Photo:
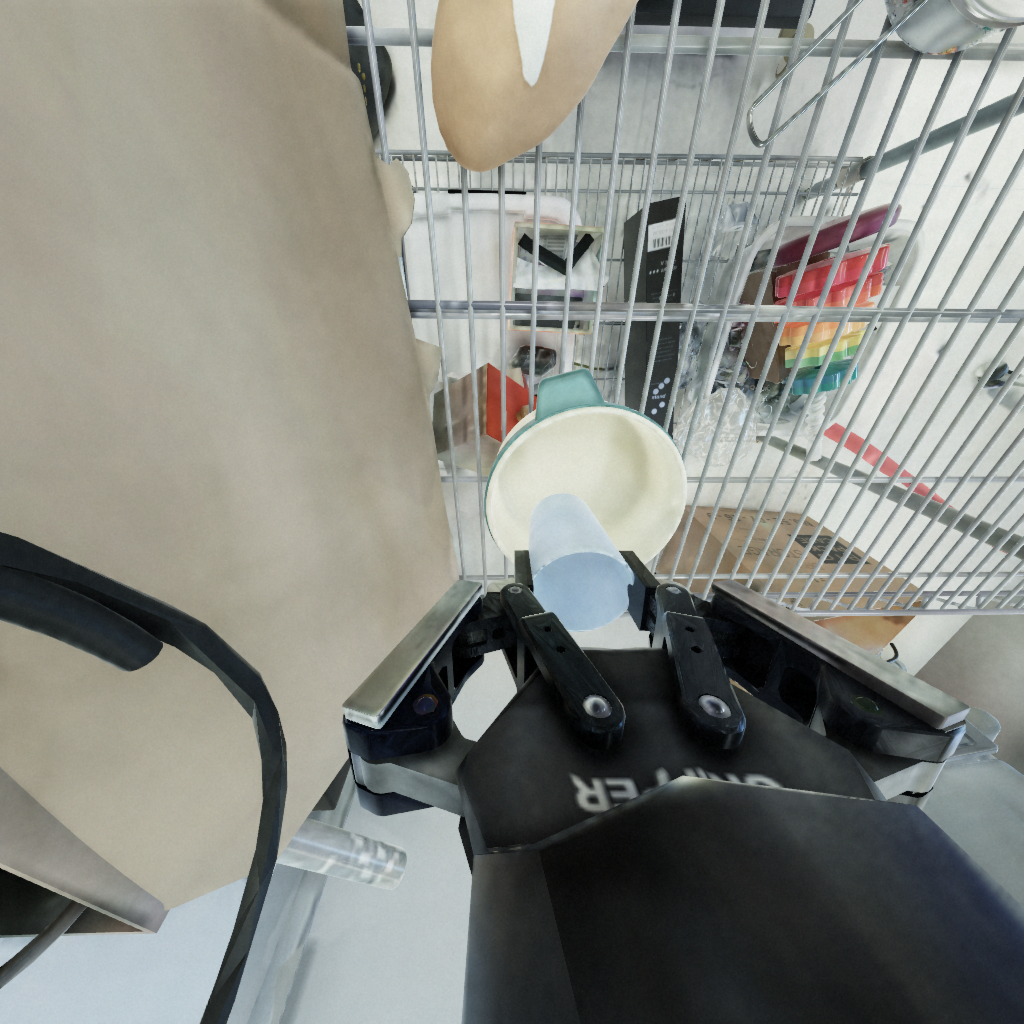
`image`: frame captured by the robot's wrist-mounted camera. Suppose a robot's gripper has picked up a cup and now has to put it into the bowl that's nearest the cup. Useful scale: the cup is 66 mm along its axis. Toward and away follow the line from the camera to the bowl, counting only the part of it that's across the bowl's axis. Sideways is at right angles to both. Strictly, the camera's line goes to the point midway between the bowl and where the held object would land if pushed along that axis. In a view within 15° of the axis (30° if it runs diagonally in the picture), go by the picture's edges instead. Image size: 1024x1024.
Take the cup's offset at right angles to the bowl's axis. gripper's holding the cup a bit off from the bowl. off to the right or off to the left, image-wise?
to the left
